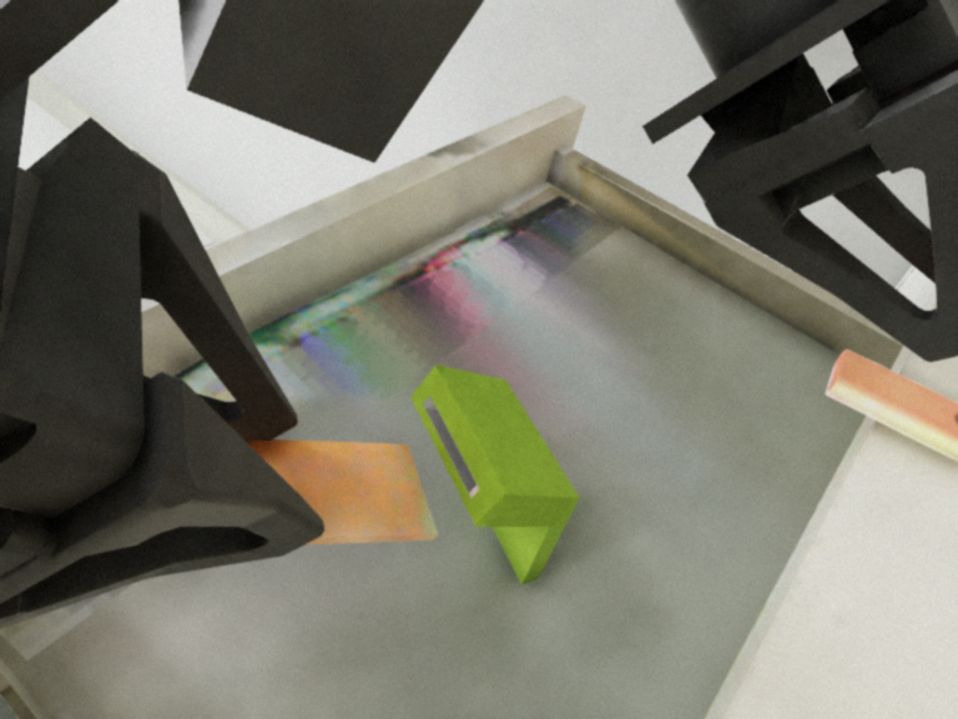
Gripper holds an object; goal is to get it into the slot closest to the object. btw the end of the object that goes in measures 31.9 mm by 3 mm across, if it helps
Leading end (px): (420, 490)
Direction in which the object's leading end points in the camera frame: [0.81, 0.11, 0.57]
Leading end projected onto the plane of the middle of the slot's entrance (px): (428, 490)
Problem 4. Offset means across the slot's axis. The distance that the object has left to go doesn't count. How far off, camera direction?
7.4 mm too far from the camera.
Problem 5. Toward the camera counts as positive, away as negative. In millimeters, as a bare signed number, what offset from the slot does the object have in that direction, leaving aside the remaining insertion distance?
-7.4
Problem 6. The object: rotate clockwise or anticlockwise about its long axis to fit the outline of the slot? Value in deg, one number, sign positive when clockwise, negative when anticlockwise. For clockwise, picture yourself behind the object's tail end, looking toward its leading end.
-2.6
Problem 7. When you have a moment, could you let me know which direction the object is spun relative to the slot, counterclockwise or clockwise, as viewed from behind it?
Clockwise
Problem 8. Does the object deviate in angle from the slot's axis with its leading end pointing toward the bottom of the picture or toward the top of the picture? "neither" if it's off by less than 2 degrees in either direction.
Up
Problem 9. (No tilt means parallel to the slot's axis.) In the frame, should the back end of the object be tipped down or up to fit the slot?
up
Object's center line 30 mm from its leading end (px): (325, 489)
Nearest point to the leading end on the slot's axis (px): (441, 443)
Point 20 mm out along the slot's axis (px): (396, 438)
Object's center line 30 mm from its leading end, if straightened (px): (335, 486)
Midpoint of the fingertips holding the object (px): (290, 482)
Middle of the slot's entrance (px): (449, 444)
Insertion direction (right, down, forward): [0.70, 0.16, 0.70]
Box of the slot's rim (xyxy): [425, 399, 476, 493]
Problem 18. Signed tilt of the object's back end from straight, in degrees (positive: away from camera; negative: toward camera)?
+9.9°
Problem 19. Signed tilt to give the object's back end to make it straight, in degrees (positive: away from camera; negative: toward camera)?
-9.9°
